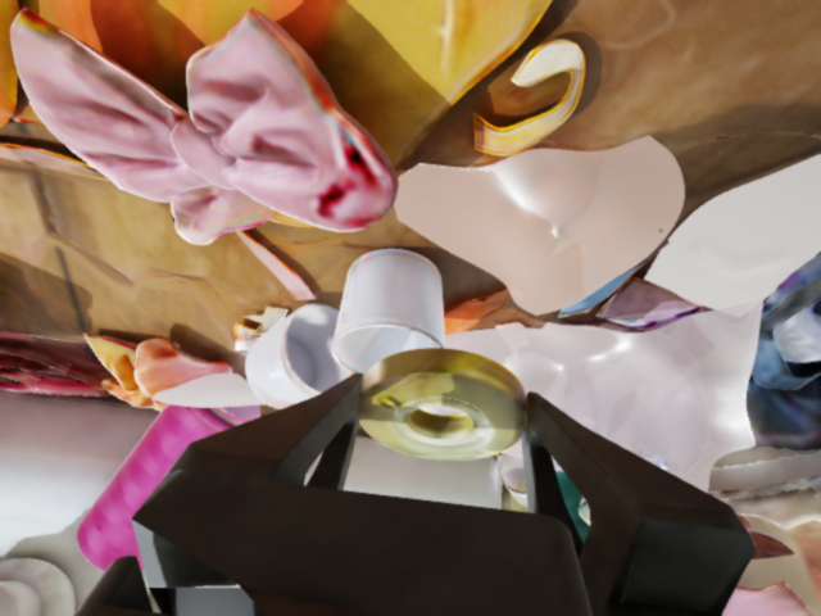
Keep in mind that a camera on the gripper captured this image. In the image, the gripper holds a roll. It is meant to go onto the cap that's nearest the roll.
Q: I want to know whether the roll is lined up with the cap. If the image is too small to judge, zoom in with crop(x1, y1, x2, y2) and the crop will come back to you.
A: crop(230, 190, 570, 530)
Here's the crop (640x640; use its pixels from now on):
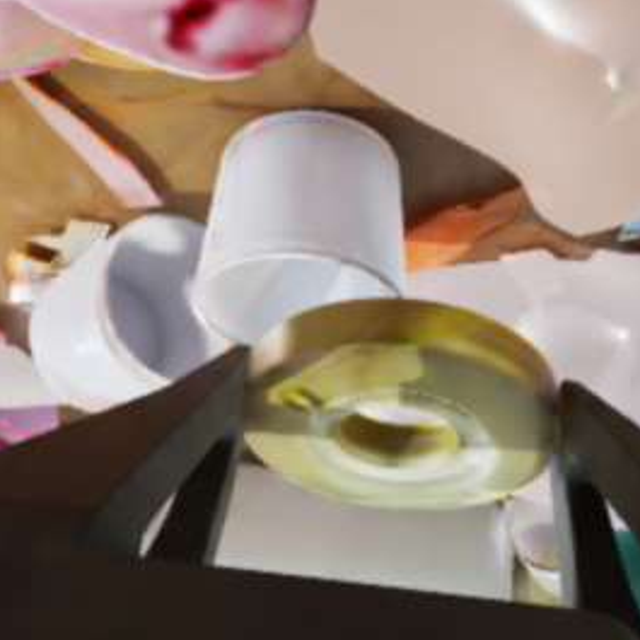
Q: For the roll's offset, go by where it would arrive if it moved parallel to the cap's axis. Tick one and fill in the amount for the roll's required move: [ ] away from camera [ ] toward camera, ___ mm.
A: Away from camera, 2.8 mm
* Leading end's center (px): [399, 392]
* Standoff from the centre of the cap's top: 17.7 mm
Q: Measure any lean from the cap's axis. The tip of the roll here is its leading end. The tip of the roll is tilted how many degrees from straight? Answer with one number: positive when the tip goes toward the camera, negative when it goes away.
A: -8°
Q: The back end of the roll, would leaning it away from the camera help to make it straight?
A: Yes
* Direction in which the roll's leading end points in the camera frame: [0.11, -0.73, 0.68]
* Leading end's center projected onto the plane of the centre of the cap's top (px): [399, 309]
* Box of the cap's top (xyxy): [192, 254, 408, 360]
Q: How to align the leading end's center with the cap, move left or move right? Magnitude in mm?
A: Left, 20.0 mm
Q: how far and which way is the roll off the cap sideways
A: 20.0 mm right
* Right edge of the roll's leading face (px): [555, 408]
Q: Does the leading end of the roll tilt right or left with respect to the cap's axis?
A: Right
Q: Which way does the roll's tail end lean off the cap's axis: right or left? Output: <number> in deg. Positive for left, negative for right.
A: 4
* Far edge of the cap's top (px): [302, 360]
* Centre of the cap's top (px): [299, 312]
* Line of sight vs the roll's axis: 58°
